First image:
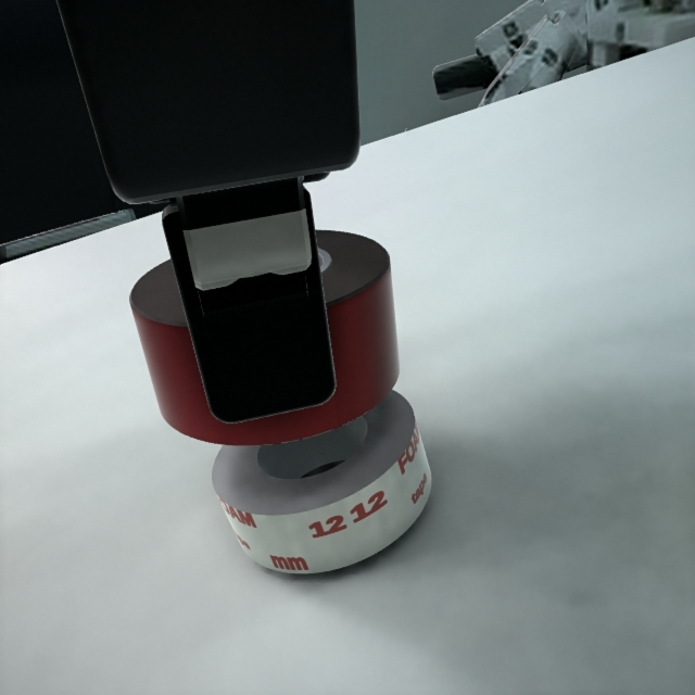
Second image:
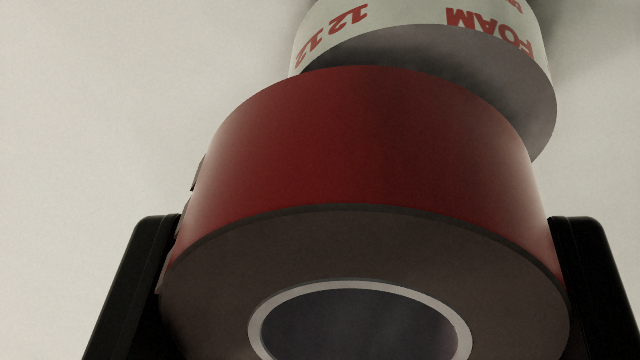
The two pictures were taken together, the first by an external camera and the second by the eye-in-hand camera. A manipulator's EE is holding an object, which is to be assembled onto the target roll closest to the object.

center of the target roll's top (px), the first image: (312, 440)
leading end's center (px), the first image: (280, 376)
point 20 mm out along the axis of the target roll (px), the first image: (282, 362)
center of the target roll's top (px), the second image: (414, 132)
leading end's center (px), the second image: (361, 201)
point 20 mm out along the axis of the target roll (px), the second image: (416, 232)
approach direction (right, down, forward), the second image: [0.08, -0.81, 0.58]
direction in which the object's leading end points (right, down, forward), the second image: [0.08, -0.70, 0.70]
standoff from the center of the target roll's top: 13 mm
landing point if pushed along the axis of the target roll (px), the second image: (364, 140)
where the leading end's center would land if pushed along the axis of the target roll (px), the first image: (298, 423)
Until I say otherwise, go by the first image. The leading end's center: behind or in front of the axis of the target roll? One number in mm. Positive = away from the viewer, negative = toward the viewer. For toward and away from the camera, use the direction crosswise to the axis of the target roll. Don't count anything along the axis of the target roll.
9
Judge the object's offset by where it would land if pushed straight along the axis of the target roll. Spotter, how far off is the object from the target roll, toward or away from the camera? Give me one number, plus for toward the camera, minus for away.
-9 mm
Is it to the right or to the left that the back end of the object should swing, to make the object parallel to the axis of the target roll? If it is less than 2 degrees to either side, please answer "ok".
left
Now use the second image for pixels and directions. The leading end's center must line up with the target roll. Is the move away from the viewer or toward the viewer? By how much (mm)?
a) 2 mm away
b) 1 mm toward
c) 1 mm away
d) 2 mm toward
d
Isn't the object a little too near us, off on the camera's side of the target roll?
No
